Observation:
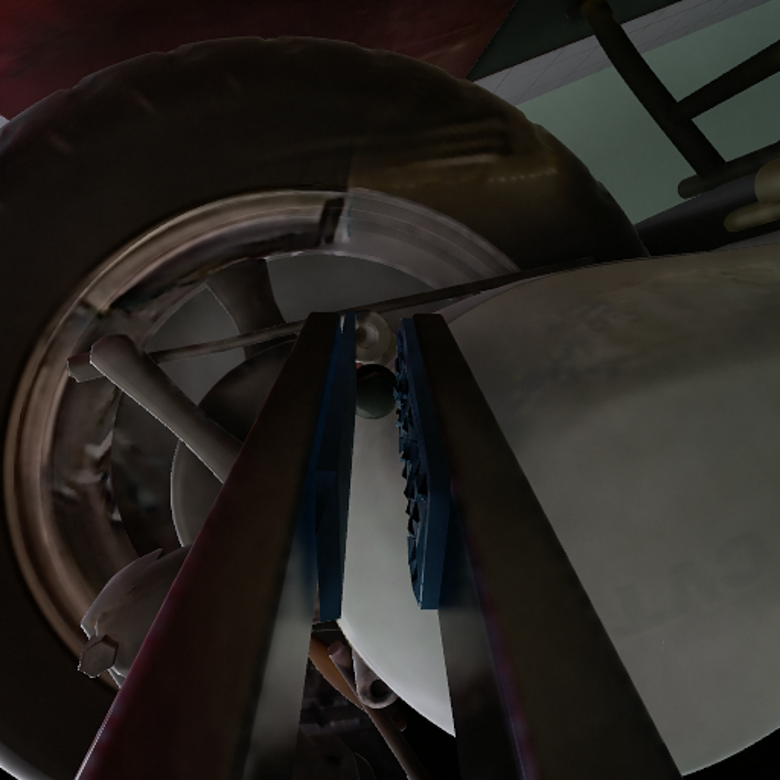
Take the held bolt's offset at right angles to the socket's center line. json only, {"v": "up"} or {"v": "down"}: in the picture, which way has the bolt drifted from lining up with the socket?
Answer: {"v": "down"}
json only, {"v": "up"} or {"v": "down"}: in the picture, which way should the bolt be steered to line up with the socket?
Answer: {"v": "up"}
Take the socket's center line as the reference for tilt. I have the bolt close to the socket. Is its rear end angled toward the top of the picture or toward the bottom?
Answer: Bottom
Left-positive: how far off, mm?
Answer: 2.7 mm
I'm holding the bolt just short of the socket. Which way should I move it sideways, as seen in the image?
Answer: Right.
